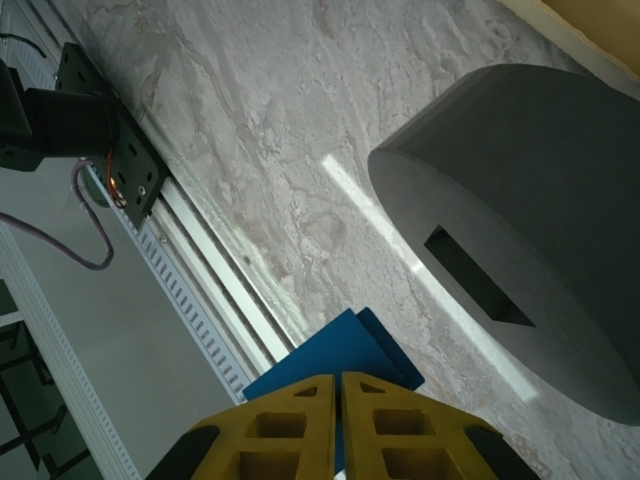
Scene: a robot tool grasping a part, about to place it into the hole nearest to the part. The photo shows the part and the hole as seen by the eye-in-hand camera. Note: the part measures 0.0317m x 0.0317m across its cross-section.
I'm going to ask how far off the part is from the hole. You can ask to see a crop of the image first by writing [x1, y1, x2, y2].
[230, 160, 550, 480]
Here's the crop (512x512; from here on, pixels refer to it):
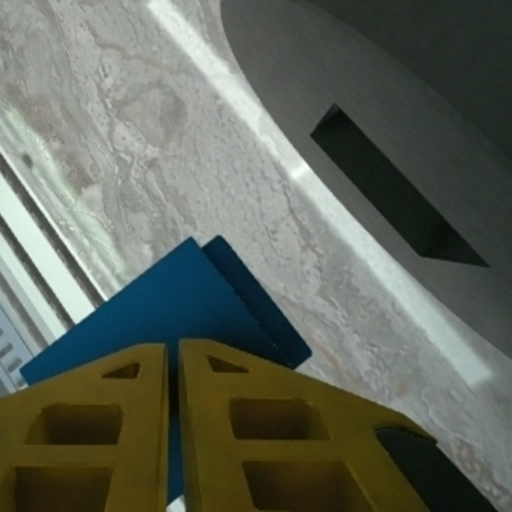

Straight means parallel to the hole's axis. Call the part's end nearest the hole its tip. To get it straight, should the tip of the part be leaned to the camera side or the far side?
Lean it 6° to the camera side.

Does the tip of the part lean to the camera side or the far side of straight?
It leans to the far side, by 6°.

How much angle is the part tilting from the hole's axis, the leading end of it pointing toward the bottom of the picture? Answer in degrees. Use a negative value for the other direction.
+1
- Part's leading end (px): (259, 289)
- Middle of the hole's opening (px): (382, 188)
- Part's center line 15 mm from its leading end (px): (199, 336)
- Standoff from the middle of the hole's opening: 32.2 mm
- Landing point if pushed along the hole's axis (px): (383, 187)
